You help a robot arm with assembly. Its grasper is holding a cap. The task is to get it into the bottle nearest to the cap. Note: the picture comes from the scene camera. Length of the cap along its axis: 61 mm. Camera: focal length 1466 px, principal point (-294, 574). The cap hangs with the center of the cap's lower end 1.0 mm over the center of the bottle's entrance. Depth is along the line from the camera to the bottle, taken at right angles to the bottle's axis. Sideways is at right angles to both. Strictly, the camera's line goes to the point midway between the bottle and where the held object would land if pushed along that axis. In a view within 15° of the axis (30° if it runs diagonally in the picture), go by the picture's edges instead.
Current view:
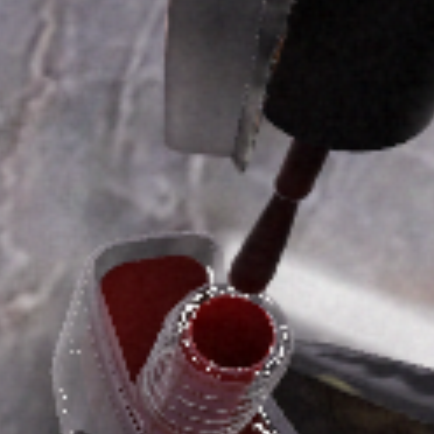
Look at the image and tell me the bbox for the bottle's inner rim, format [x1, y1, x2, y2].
[190, 297, 273, 367]
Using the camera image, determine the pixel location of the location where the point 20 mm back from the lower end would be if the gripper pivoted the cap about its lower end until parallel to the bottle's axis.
(305, 161)
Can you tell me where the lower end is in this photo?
(246, 283)
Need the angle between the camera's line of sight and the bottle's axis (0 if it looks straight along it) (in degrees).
29
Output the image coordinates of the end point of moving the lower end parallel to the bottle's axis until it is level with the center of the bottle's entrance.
(243, 289)
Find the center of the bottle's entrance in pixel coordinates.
(231, 331)
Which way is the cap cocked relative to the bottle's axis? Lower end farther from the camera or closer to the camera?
closer
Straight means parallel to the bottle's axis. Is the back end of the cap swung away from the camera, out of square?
Yes
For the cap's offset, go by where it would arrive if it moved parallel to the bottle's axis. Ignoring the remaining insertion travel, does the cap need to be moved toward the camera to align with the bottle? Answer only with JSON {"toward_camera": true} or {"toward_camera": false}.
{"toward_camera": true}
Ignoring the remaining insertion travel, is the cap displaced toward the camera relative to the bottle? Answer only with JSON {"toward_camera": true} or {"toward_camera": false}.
{"toward_camera": false}
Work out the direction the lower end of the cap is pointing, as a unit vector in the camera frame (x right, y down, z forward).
[0.04, 0.46, 0.89]
